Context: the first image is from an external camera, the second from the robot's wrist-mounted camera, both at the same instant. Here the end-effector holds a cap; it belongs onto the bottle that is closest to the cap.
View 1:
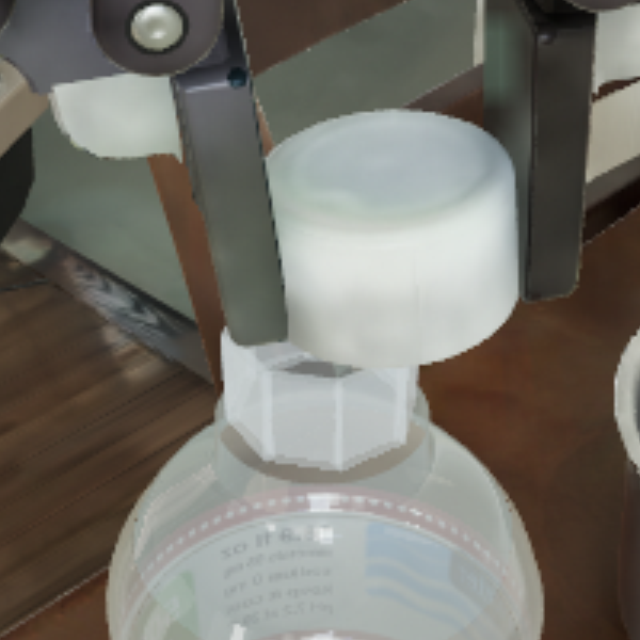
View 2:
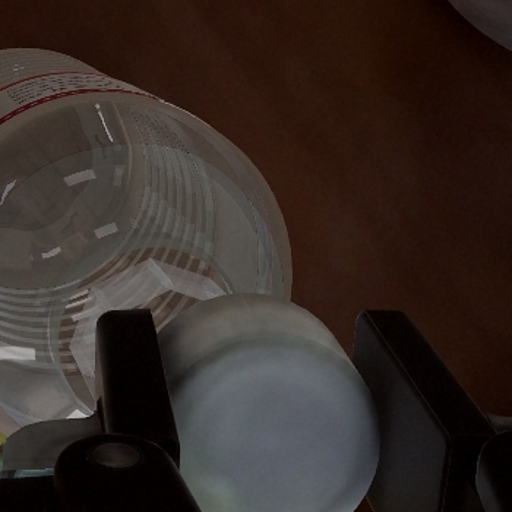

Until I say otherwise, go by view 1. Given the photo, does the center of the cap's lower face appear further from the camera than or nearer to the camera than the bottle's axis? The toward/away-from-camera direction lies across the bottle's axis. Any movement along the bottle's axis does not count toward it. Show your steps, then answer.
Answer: View 1: leading end at (392, 289), bottle at (322, 325)
View 2: leading end at (241, 399), bottle at (172, 366)
Let g be the gap along the axis, d the offset away from view 1's camera, and s the offset to the right in view 1
s ≈ 8.3 mm
In view 1 it looks 4.3 mm out along the axis: 0.83 g + 0.56 d - 0.02 s = 4.3
In view 2 it looks 8.9 mm out along the axis: 0.37 g - 0.65 d + 0.66 s = 8.9
Solving: g = 6.5 mm, d = -1.6 mm
Final answer: Nearer
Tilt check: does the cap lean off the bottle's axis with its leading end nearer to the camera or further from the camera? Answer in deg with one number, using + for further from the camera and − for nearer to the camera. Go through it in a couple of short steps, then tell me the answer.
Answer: Leading end at (392, 289)
10 mm back along its center line: (386, 217)
If it were straight, that would be at (394, 215)
The difference has a component of 2.4 px nearer to the camera
At about 4.29 px/mm, that's 2.4 / 4.29 = 0.6 mm
Its rear end leans asin(0.6 / 10) = 3° that way, so its leading end points further from the camera
Final answer: 3
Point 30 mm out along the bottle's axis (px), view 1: (321, 99)
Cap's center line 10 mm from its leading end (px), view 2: (254, 428)
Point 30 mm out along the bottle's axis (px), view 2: (231, 445)
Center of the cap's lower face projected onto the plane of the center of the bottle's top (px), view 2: (228, 383)
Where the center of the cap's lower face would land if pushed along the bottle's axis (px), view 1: (390, 333)
